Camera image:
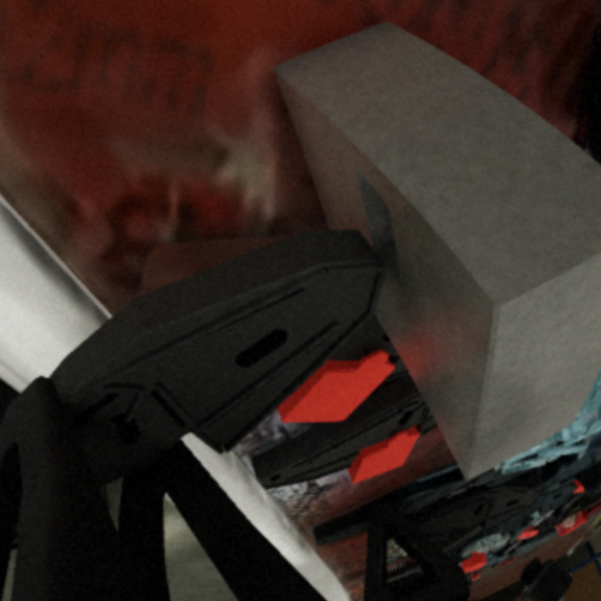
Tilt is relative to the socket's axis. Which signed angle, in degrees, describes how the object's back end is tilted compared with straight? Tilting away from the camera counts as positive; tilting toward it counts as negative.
+10.5°

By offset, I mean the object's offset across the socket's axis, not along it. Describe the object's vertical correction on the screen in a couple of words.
Move it up

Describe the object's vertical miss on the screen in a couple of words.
Too far down

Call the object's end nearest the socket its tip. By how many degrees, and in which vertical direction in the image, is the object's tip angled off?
10.7° up

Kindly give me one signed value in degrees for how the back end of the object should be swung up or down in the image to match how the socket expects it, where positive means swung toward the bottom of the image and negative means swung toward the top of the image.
-10.7°

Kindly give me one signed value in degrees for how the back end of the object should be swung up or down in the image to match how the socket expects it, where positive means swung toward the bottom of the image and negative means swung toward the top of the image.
-10.7°
